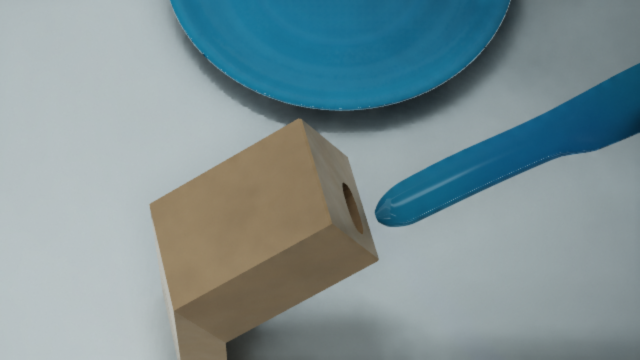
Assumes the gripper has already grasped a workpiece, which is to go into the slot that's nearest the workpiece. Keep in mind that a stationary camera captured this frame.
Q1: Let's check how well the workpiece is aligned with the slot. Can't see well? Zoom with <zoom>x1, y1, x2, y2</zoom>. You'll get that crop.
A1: <zoom>320, 90, 550, 320</zoom>
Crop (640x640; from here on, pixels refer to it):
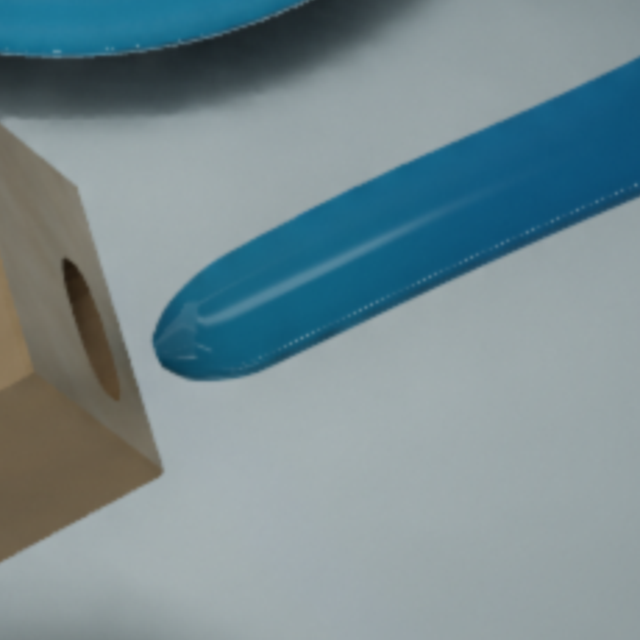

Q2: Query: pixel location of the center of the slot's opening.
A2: [91, 328]

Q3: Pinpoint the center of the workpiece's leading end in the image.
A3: [158, 353]

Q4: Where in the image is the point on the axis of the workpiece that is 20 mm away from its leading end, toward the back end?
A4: [369, 253]

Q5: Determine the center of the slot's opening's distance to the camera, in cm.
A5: 44.6 cm

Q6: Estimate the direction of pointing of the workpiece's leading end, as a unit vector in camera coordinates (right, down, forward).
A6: [-0.87, 0.42, 0.24]

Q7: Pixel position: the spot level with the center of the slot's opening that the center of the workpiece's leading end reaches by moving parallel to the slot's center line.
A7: [140, 362]

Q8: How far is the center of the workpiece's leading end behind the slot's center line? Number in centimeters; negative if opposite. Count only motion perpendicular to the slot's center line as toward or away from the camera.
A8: +0.76

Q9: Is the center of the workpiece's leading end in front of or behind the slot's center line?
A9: Behind

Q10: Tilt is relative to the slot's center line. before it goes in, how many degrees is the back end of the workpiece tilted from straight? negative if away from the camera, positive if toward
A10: -4.0°

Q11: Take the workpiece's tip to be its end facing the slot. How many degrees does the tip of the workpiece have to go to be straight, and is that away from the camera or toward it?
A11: 4.0°, away from the camera

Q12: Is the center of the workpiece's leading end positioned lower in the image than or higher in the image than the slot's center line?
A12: Lower

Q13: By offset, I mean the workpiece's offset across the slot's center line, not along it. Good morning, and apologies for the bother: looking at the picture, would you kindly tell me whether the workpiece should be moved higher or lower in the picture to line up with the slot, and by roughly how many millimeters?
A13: Higher, by 4.5 mm
